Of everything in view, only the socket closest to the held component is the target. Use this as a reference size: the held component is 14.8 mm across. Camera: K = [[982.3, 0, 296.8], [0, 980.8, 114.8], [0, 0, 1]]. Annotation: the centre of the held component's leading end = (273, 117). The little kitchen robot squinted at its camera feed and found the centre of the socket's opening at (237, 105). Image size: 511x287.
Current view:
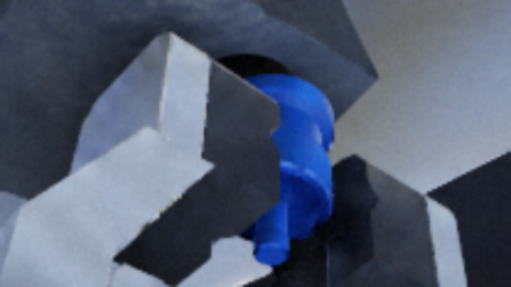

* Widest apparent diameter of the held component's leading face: 120 px
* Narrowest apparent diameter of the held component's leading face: 89 px
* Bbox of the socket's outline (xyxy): [172, 53, 299, 153]
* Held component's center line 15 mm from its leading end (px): (271, 206)
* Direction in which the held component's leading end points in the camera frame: [0.00, -0.66, 0.75]
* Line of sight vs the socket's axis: 41.7°
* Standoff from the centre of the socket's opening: 3.3 mm
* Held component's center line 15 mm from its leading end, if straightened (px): (304, 203)
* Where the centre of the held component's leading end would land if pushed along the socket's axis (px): (267, 100)
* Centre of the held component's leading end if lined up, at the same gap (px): (242, 122)

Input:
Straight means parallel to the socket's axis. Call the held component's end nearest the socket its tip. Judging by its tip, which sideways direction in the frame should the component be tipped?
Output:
Left

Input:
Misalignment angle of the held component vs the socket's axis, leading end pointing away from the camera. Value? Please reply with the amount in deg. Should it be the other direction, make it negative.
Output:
3.0

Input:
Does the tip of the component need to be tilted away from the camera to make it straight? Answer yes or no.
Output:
no
